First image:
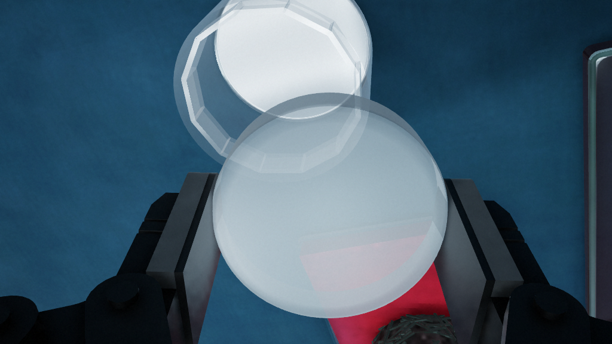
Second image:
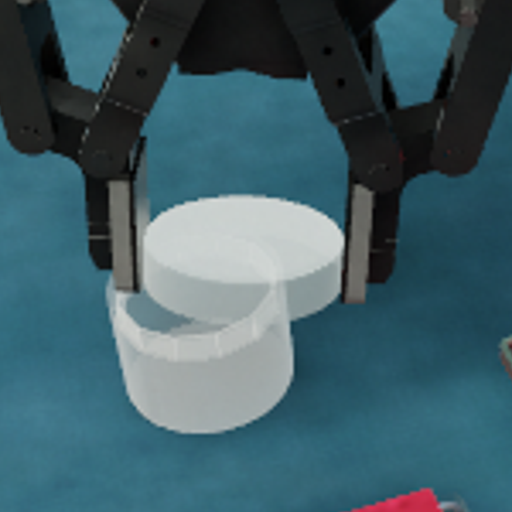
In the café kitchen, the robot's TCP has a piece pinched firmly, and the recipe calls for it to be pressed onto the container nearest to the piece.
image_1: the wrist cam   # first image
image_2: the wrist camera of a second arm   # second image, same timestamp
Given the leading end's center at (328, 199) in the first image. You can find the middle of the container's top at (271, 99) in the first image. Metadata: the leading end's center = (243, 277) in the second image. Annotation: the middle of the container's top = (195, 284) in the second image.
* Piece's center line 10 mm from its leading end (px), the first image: (329, 217)
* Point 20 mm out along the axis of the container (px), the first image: (255, 136)
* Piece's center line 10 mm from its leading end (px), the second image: (243, 243)
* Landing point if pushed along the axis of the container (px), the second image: (249, 324)
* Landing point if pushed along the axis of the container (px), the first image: (333, 163)
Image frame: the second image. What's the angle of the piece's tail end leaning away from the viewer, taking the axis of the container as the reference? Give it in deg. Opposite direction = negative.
12
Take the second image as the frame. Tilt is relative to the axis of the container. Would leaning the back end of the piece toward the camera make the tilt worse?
No
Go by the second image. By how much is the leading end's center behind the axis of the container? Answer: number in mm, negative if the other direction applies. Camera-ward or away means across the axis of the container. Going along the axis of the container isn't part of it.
-21.1
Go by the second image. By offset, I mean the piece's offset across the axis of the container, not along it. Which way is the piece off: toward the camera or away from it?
Toward the camera, 21.1 mm.
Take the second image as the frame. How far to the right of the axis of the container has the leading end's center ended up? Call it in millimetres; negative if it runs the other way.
13.5
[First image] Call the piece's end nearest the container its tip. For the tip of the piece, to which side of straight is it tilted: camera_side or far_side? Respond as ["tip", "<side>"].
["tip", "far_side"]
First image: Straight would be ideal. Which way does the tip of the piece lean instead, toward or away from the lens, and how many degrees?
Away from the lens, 14°
